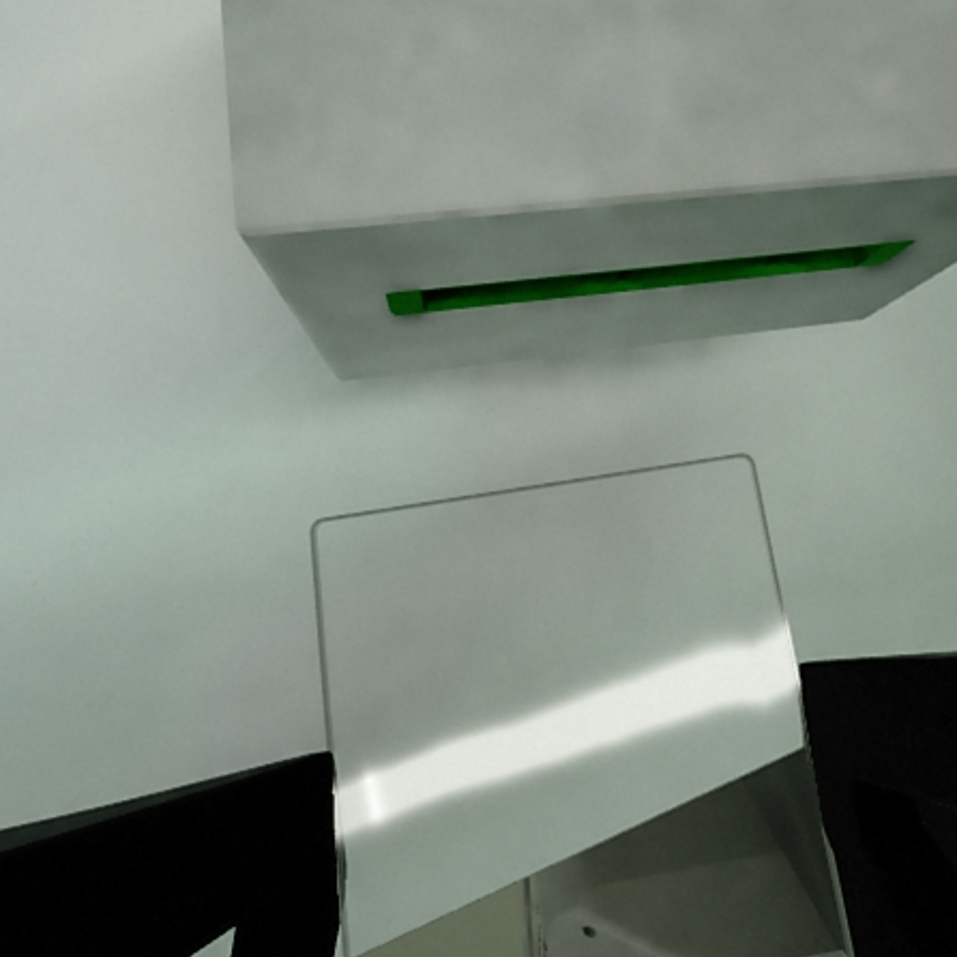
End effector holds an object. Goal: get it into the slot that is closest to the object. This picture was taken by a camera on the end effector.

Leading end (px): [533, 485]
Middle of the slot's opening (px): [658, 277]
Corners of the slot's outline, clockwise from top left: [420, 291], [886, 244], [858, 265], [423, 311]
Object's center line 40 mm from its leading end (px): [588, 874]
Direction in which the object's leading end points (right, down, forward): [-0.15, -0.96, 0.22]
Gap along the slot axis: 22.5 mm
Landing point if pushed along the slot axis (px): [507, 297]
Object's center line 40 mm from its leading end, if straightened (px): [588, 873]

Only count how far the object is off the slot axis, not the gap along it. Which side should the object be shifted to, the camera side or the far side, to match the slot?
The far side, 1.8 mm.

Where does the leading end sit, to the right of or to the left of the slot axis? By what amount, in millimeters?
Left, 18.3 mm

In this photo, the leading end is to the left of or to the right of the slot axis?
Left

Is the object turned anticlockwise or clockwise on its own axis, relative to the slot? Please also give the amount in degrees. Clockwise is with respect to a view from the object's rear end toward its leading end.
Anticlockwise, 7.3°
